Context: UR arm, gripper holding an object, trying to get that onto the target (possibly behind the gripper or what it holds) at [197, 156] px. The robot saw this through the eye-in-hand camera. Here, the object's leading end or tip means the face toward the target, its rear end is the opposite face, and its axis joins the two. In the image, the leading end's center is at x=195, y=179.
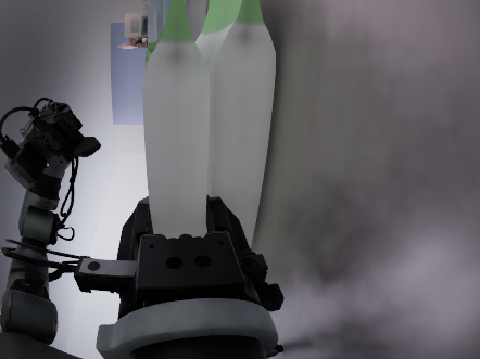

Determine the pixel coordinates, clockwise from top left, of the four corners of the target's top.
x=191, y=47, x=218, y=48, x=204, y=287, x=188, y=200

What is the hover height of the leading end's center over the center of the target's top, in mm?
3.2 mm

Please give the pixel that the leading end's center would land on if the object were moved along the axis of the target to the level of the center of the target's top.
x=198, y=179

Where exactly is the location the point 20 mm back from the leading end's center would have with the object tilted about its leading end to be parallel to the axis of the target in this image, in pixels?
x=170, y=180

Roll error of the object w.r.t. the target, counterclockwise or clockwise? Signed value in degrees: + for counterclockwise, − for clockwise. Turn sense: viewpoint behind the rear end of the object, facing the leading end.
1

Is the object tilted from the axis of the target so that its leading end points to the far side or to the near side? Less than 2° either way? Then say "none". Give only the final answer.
none

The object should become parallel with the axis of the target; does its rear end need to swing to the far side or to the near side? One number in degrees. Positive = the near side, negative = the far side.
1

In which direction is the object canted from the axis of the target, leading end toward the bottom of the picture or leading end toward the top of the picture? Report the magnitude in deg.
0°

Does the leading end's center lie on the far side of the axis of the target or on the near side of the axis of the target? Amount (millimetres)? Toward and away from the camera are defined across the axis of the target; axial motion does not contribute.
Unclear from this view: somewhere between 13.0 mm to the near side and 17.0 mm to the far side. I'd look again from closer, or from another side.

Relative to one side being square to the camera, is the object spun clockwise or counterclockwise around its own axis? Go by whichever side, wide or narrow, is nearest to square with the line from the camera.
Clockwise
